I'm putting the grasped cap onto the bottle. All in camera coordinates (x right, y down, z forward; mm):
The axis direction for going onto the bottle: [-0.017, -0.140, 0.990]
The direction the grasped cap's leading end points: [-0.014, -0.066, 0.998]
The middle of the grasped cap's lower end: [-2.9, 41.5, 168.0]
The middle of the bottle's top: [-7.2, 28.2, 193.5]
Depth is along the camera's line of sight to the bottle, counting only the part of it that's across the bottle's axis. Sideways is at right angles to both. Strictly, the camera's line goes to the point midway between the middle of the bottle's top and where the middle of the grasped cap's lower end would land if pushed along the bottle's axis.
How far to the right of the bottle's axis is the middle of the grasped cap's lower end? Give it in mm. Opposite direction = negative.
4.2
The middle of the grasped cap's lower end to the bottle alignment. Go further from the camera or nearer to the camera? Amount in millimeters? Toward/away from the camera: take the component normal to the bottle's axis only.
nearer, 9.5 mm
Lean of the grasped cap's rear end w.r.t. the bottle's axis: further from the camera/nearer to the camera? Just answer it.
nearer
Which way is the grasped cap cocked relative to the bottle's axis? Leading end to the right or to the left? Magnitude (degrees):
0 degrees
